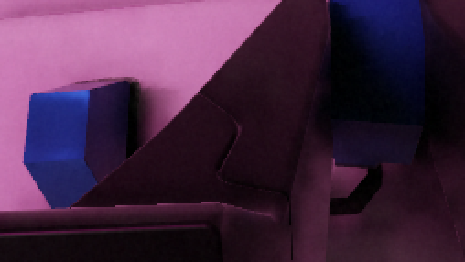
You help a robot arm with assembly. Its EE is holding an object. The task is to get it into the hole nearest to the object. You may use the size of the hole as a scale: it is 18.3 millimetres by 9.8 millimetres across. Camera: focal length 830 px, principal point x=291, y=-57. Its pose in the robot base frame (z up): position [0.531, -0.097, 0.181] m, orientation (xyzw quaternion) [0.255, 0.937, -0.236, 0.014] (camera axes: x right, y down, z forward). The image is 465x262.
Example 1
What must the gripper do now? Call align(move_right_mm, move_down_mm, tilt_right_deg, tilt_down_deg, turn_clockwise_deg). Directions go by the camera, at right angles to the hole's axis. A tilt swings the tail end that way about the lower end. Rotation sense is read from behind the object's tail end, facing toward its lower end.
align(-5.1, 2.6, -7, 5, -6)
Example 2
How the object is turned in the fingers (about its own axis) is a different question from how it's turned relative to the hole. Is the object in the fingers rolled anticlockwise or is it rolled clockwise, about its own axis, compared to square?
Clockwise
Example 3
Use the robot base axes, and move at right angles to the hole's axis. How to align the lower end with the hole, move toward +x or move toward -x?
+x
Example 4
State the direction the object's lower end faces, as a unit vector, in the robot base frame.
[0.15, 0.01, -0.99]
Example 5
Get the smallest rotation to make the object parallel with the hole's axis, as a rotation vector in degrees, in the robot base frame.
[-1, 8, 0]
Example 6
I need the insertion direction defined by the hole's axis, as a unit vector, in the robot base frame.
[0.00, 0.00, -1.00]
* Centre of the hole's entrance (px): x=332, y=136
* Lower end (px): x=364, y=112
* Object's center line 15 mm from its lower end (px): x=369, y=74
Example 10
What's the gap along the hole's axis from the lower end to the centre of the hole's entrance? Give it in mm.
Can't tell exactly when looking along the axis: about 0 to 9 mm. A side view would settle it.
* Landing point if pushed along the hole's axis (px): x=365, y=118
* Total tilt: 8°
